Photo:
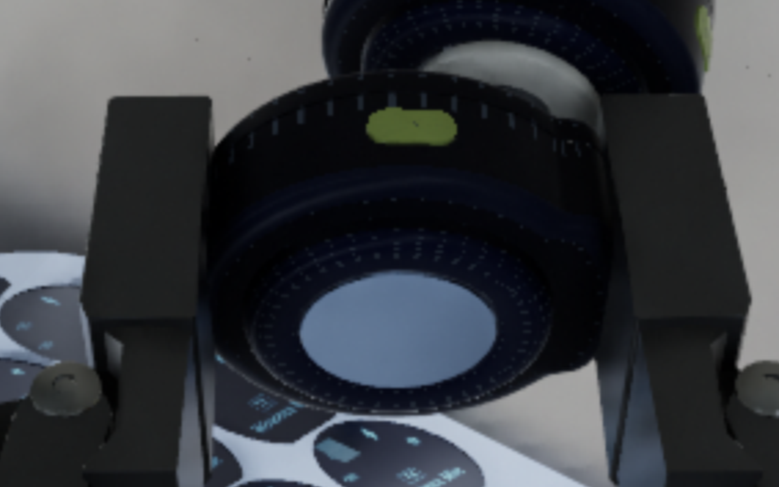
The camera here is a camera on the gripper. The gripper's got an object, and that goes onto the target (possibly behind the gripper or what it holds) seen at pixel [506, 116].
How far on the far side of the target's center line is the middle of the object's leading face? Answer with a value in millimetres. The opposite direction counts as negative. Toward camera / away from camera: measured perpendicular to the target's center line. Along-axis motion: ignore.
+3
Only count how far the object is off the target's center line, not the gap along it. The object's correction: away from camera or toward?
Toward the camera.
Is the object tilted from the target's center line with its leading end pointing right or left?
Left
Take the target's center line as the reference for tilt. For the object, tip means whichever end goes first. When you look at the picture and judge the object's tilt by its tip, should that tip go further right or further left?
The tip should go further right.
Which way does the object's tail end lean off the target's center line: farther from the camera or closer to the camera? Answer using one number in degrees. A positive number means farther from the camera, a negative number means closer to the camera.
-6
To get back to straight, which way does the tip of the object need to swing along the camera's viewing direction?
Toward the camera
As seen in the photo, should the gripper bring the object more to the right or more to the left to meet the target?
It should bring it more to the right.
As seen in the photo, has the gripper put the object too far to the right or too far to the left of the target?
It has put it too far to the left.
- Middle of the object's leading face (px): (406, 199)
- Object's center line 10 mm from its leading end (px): (410, 308)
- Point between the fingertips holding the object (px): (406, 210)
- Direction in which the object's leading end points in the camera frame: [0.01, -0.78, 0.62]
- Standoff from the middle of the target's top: 8 mm
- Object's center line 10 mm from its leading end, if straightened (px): (375, 311)
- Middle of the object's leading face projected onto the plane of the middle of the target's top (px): (427, 120)
